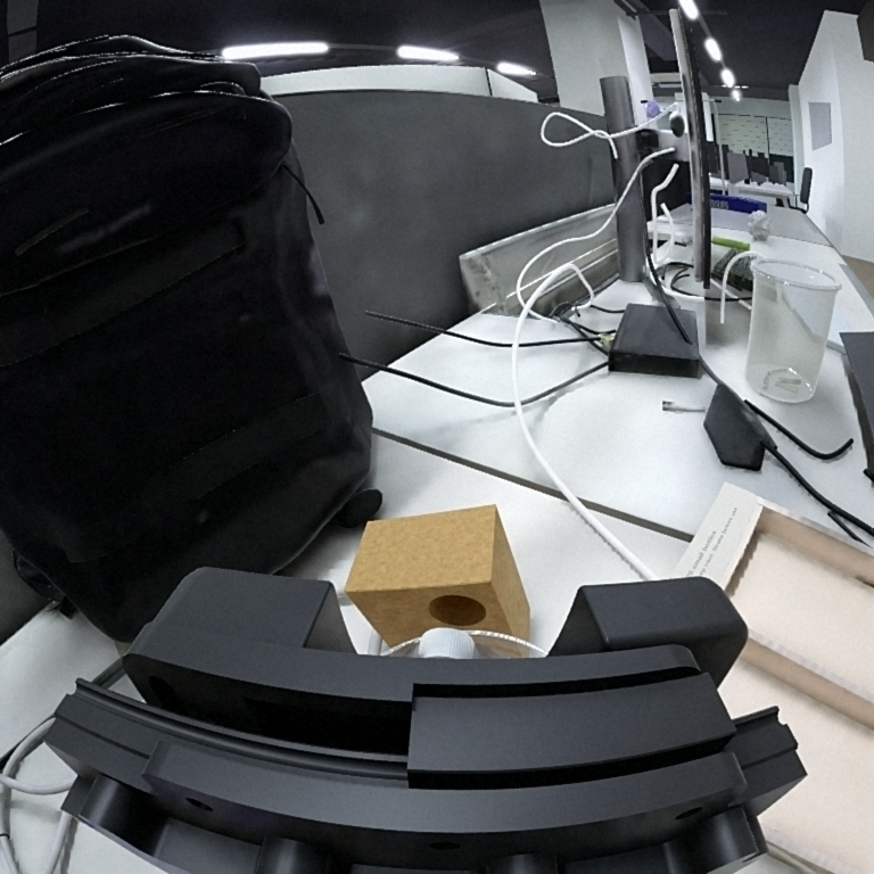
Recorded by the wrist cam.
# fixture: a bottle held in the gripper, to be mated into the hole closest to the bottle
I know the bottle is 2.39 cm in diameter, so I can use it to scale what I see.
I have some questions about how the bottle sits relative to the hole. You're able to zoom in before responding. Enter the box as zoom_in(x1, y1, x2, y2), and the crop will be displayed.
zoom_in(340, 500, 530, 690)
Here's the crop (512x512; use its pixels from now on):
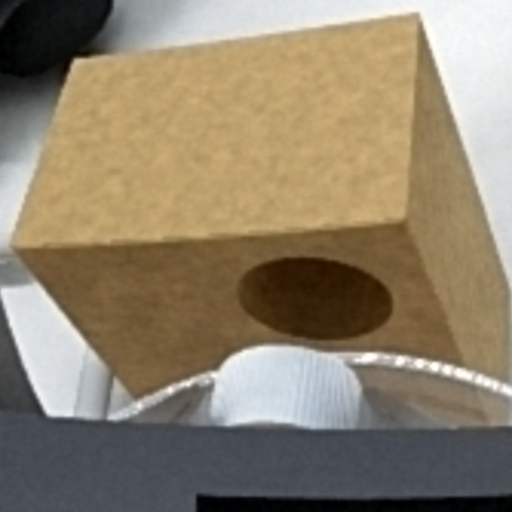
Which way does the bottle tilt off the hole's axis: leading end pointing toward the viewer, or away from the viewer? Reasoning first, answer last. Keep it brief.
Leading end at (289, 384)
10 mm back along its center line: (281, 440)
If it were straight, that would be at (280, 444)
The difference has a component of 3.0 px toward the viewer
At about 2.9 px/mm, that's 3.0 / 2.9 = 1.0 mm
Its tail end leans asin(1.0 / 10) = 6° that way, so its leading end points away from the viewer
Answer: away
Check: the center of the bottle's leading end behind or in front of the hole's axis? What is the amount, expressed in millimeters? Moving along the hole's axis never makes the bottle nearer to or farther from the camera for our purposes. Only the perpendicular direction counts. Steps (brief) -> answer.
Leading end at (289, 384), hole at (314, 301)
Gap along the axis ≈ 23.4 mm
Pushed straight in, it lands at (308, 255)
Its miss has a component of 44.3 px toward the viewer
Scale that way ≈ 3.31 px/mm
Offset = 44.3 / 3.31 = 13.4 mm
Answer: in front, 13.4 mm
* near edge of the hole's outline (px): (321, 258)
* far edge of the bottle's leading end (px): (284, 420)
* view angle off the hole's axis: 58°
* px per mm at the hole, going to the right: 6.1
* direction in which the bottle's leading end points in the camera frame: [0.12, -0.48, 0.87]
